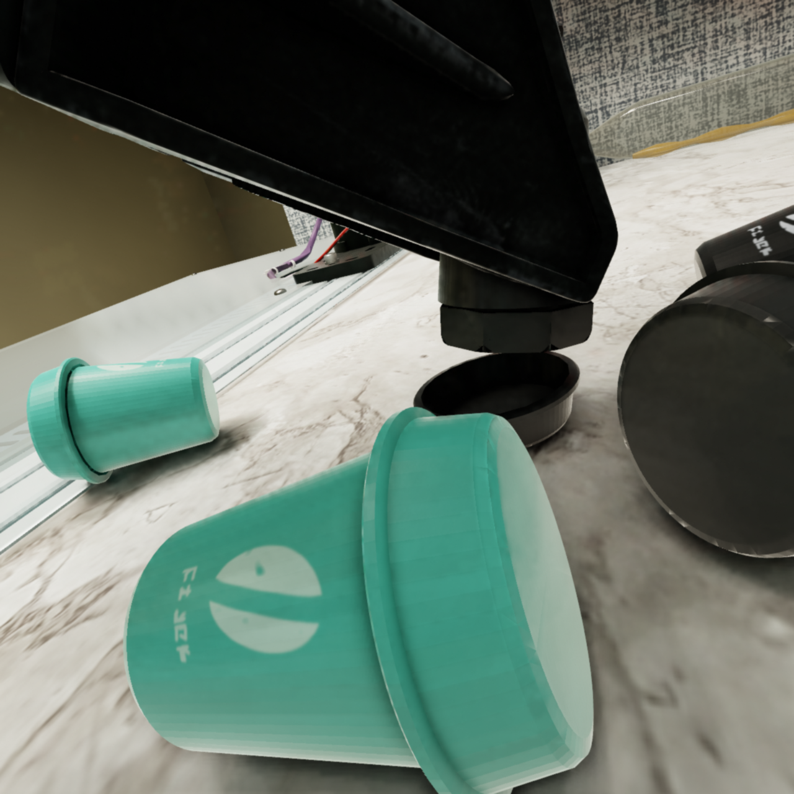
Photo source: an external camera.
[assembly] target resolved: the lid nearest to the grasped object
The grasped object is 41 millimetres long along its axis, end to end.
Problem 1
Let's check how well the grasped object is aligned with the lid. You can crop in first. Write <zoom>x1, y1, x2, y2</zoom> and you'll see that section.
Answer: <zoom>320, 110, 700, 490</zoom>
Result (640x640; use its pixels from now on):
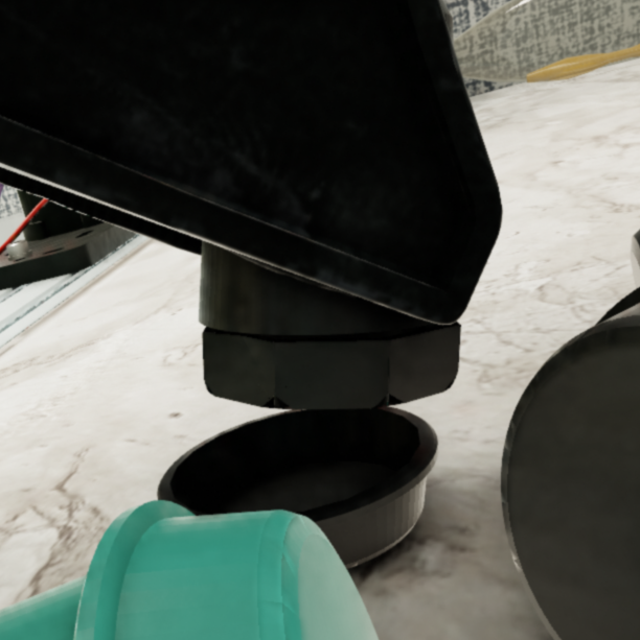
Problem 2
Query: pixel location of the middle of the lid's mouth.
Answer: [290, 457]
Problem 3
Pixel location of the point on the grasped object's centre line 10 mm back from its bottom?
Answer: [326, 298]
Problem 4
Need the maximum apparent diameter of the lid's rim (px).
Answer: 252
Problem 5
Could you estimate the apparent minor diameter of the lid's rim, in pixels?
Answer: 98
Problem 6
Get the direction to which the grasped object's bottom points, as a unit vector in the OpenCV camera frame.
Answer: [0.07, 0.94, 0.32]
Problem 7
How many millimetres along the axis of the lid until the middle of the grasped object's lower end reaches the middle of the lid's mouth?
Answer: 9.7 mm
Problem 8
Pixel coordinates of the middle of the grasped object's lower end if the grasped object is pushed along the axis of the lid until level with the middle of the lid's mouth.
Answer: [340, 450]
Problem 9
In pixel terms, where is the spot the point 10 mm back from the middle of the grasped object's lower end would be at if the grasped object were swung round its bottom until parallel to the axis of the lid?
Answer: [310, 302]
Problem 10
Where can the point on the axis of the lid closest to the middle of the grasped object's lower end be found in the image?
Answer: [275, 388]
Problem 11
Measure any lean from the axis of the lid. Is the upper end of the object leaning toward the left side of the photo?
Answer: No
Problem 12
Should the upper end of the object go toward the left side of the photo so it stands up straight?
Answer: Yes
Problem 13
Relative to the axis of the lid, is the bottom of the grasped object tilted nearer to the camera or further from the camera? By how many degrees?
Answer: 6° nearer
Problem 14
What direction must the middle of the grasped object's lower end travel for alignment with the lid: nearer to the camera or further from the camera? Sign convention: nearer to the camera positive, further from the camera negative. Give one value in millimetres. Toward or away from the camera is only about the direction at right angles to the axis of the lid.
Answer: -1.2
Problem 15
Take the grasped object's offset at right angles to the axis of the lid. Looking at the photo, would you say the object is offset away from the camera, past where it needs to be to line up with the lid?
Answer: No
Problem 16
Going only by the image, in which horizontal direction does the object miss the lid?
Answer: Rightward
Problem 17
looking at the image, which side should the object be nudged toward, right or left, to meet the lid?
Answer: left
